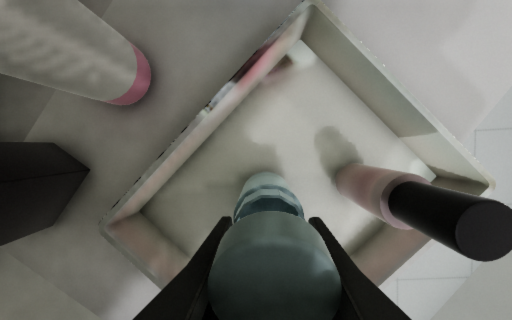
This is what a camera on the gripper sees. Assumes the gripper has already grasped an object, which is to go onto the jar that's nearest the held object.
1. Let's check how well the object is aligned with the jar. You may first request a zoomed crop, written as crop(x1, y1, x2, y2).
crop(170, 130, 360, 320)
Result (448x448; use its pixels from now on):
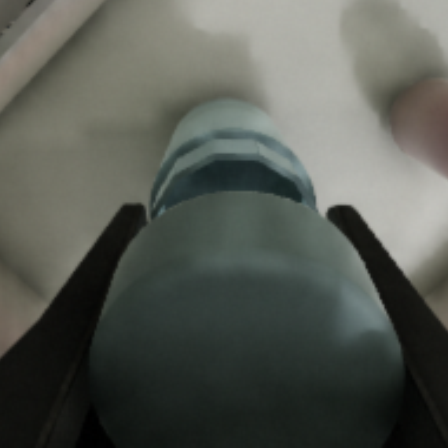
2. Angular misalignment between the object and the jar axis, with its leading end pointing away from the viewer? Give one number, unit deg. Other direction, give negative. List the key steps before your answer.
Leading end at x=239, y=302
10 mm back along its center line: x=242, y=354
If it were straight, that would be at x=243, y=343
The difference has a component of 11.3 px away from the viewer
At about 6.67 px/mm, that's 11.3 / 6.67 = 1.7 mm
Its tail end leans asin(1.7 / 10) = 10° that way, so its leading end points toward the viewer
So: -10
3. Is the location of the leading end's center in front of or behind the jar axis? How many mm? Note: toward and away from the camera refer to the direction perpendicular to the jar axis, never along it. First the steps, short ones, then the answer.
Leading end at x=239, y=302, jar at x=235, y=237
Gap along the axis ≈ 19.2 mm
Pushed straight on, it lands at x=234, y=247
Its miss has a component of 10.3 px away from the viewer
Scale that way ≈ 4.68 px/mm
Offset = 10.3 / 4.68 = 2.2 mm
So: behind, 2.2 mm
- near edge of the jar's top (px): x=226, y=152
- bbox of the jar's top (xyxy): [149, 152, 321, 319]
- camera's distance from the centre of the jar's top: 9.9 cm
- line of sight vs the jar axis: 25°
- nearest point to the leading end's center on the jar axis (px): x=240, y=289
